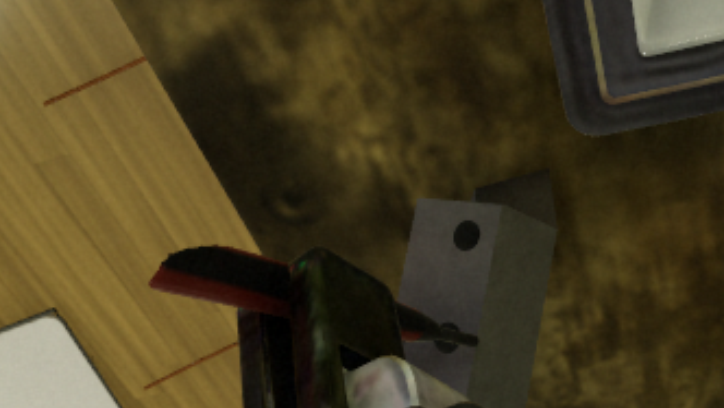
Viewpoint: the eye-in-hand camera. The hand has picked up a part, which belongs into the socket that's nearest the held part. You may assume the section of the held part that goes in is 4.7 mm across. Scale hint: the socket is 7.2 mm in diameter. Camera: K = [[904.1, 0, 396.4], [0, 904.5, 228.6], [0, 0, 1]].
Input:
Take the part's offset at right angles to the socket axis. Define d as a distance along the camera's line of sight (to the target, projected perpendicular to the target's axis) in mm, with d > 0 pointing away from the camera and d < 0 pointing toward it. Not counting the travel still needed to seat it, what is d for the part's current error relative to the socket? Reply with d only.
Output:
-7.0
